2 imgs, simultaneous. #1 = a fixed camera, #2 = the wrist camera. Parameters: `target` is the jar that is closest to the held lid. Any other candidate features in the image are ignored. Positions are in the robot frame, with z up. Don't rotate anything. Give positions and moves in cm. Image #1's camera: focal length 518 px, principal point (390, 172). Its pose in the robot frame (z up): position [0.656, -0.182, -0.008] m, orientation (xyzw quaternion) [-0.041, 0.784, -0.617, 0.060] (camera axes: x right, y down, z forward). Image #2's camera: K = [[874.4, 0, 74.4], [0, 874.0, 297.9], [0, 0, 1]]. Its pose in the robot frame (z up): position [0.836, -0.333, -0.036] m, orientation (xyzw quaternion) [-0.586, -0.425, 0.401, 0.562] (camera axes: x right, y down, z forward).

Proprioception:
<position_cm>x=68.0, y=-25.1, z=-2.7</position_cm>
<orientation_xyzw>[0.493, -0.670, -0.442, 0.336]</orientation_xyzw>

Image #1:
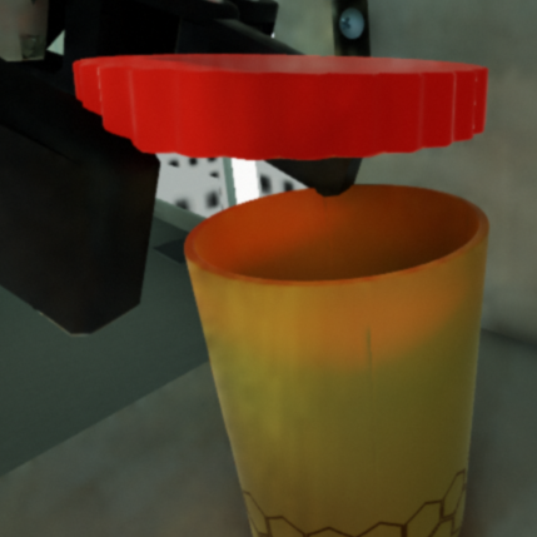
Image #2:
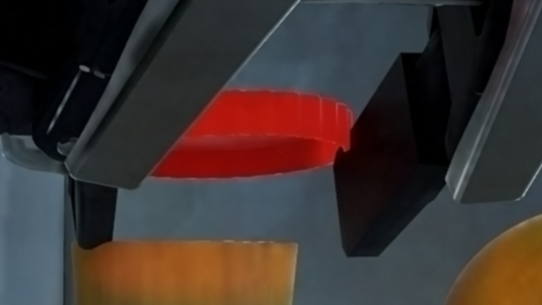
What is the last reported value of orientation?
[0.493, -0.670, -0.442, 0.336]

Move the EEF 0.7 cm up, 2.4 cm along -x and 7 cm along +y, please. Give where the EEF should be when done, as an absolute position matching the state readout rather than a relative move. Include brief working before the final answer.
Now at x=68.0, y=-25.1, z=-2.7
Move by x=-2.4, y=7.0, z=0.7
x: 68.0 - 2.4 = 65.6
y: -25.1 + 7.0 = -18.1
z: -2.7 + 0.7 = -2.0
=> x=65.6, y=-18.1, z=-2.0
